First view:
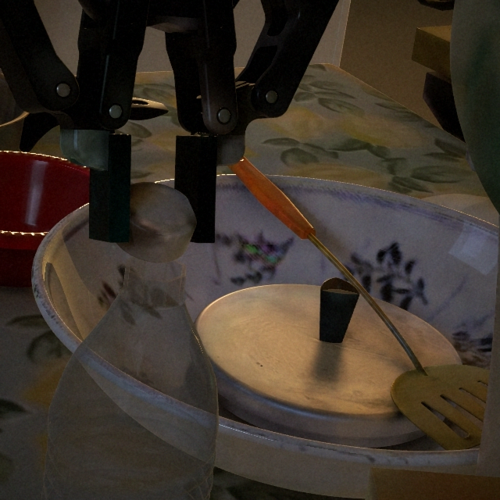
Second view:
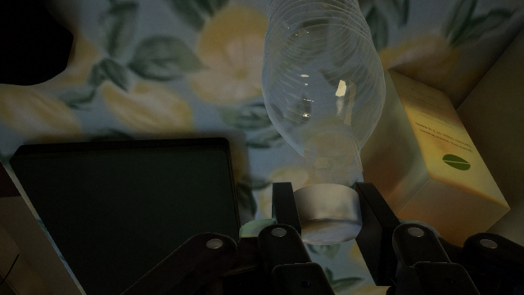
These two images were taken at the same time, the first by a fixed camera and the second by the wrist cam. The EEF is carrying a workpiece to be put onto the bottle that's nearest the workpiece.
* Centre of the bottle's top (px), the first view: (155, 267)
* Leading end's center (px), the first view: (148, 236)
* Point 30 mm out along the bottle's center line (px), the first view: (165, 190)
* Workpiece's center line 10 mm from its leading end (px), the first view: (155, 215)
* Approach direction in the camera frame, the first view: [-0.13, 0.90, 0.41]
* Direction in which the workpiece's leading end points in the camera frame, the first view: [-0.30, 0.72, 0.63]
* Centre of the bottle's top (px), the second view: (334, 170)
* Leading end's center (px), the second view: (322, 198)
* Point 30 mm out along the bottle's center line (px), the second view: (342, 227)
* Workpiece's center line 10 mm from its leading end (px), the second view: (324, 223)
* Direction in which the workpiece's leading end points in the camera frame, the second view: [-0.01, -0.85, 0.53]
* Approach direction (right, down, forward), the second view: [0.04, -0.63, 0.77]
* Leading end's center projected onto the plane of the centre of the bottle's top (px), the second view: (320, 174)
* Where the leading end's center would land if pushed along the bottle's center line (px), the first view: (144, 271)
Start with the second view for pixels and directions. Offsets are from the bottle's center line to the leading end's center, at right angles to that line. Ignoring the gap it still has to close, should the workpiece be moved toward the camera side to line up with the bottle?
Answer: Yes
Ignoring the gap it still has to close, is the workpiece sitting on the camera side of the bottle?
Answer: No
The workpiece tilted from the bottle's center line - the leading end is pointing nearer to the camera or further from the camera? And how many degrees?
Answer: 19 deg nearer
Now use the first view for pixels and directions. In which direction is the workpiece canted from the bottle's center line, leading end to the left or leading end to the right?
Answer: Left
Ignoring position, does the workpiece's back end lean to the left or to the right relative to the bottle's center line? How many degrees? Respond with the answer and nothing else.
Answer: 10 deg right
